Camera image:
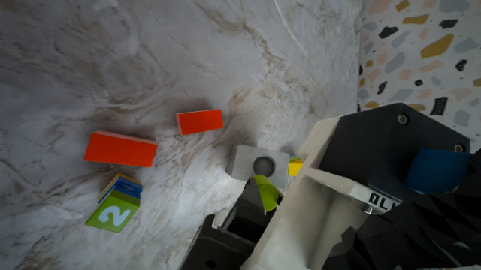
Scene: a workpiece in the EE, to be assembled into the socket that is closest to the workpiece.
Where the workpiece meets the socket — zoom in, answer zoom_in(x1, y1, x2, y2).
zoom_in(210, 120, 320, 230)
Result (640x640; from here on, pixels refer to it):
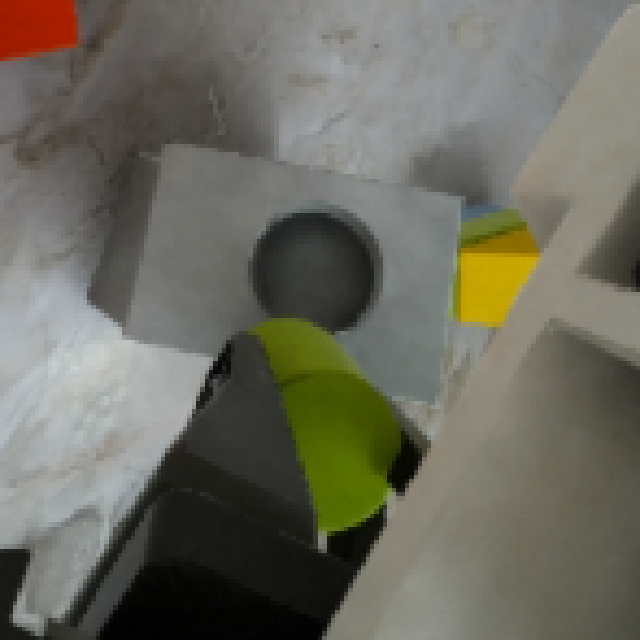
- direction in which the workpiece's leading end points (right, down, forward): [-0.05, 0.02, 1.00]
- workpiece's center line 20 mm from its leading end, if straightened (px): [290, 386]
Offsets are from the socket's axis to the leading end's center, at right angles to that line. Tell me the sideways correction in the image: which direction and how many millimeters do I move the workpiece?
Right, 8.7 mm
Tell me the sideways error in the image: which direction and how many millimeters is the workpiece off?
Left, 8.7 mm
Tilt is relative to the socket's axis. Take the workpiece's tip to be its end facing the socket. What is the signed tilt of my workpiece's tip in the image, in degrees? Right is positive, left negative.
-7°
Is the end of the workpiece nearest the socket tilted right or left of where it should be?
left
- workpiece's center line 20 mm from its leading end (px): [303, 416]
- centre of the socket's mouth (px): [316, 268]
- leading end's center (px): [285, 382]
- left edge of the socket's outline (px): [249, 268]
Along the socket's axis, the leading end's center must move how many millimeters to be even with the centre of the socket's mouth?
Hard to tell when looking along the axis: probably 0 to 22 mm. A look from the side would settle it.
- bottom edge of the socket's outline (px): [319, 337]
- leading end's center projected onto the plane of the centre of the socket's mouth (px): [283, 380]
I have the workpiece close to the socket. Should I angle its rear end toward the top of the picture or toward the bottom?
Top
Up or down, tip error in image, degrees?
Up 16°
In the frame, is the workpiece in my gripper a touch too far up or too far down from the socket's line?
down
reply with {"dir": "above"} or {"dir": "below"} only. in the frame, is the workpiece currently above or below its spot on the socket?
{"dir": "below"}
